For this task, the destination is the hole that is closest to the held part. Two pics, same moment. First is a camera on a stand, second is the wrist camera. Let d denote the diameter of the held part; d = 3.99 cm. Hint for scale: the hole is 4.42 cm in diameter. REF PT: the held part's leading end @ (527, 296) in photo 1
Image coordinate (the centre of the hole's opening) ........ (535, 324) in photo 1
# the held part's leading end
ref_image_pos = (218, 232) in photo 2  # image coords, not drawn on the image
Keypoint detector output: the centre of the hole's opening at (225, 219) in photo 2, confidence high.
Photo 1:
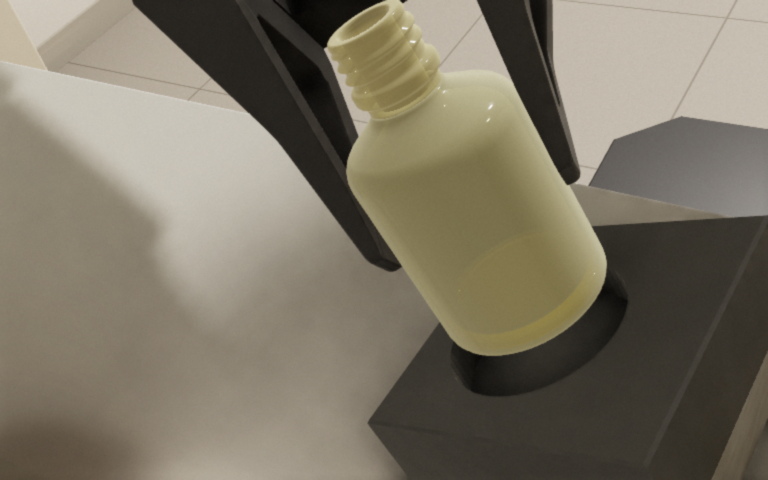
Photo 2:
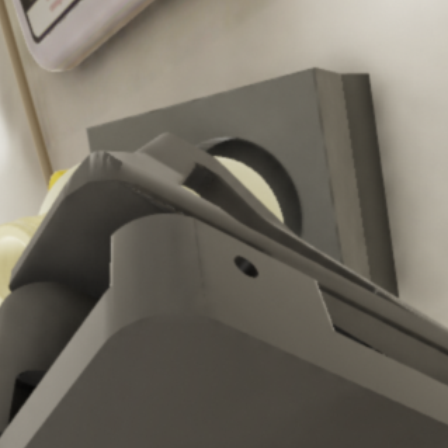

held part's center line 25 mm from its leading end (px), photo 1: (477, 213)
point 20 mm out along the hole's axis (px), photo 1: (496, 259)
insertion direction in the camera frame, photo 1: [0.50, 0.76, 0.42]
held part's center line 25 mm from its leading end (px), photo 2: (165, 242)
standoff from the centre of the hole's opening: 6 mm
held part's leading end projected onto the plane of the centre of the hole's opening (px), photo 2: (229, 230)
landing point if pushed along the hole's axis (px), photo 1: (538, 314)
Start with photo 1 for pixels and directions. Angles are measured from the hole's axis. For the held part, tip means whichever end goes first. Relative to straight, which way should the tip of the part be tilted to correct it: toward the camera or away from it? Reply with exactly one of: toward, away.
toward
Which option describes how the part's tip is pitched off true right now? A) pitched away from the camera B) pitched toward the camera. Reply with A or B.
A
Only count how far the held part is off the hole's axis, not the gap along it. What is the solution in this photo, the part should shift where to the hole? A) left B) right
A
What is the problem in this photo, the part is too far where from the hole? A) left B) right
B
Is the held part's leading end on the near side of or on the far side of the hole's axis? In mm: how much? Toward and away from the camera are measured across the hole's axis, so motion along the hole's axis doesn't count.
3 mm to the far side
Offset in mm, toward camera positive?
-3 mm
